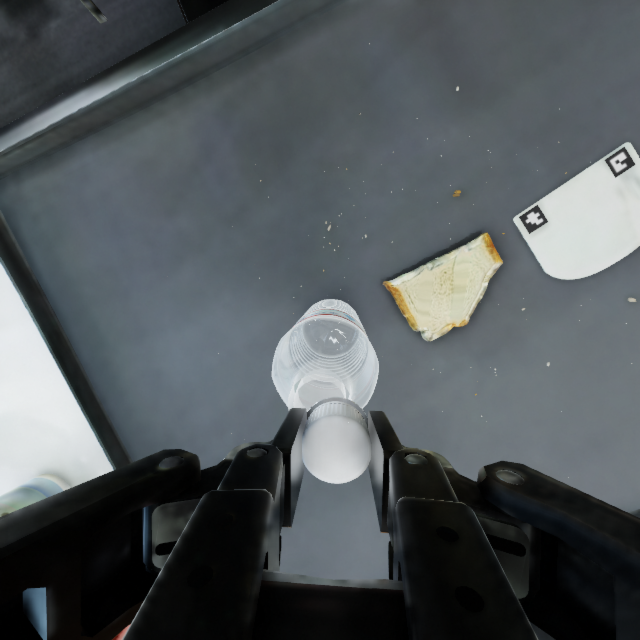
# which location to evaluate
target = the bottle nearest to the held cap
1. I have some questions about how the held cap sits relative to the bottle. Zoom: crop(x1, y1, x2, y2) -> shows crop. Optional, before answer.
crop(230, 360, 400, 530)
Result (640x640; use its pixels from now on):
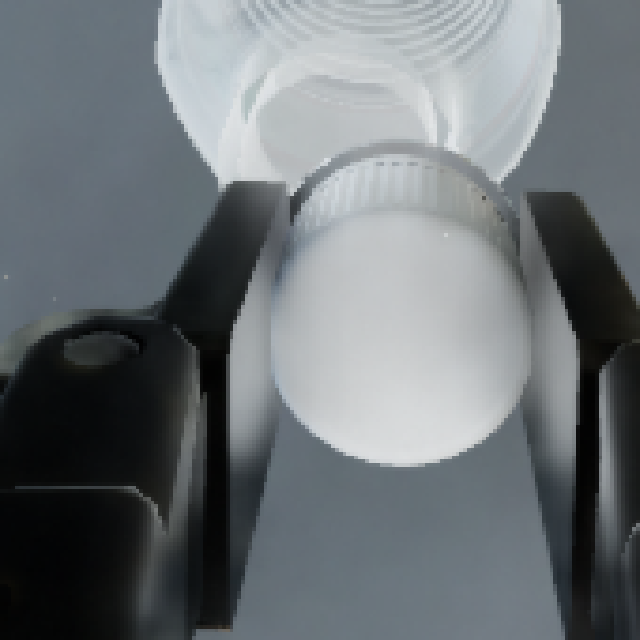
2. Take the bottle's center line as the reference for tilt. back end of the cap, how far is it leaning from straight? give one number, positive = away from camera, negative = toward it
-4°
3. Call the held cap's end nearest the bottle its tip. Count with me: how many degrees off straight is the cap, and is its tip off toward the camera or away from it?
4 degrees, away from the camera.
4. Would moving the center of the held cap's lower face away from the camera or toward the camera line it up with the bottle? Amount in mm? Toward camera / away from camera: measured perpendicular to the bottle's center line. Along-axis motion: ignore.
toward, 7.6 mm
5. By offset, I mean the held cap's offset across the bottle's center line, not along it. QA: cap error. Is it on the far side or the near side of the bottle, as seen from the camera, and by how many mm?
Far side, 7.6 mm
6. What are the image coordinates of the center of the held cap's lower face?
(399, 261)
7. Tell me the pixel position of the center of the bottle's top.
(337, 168)
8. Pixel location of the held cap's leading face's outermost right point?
(527, 274)
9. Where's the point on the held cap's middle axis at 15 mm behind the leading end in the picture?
(398, 333)
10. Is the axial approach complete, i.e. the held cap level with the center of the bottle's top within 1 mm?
no
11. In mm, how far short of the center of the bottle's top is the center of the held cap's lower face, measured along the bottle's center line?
4.7 mm
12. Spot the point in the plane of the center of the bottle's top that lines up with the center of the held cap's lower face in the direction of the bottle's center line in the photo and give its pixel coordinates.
(399, 239)
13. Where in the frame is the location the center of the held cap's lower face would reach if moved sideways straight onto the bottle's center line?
(334, 188)
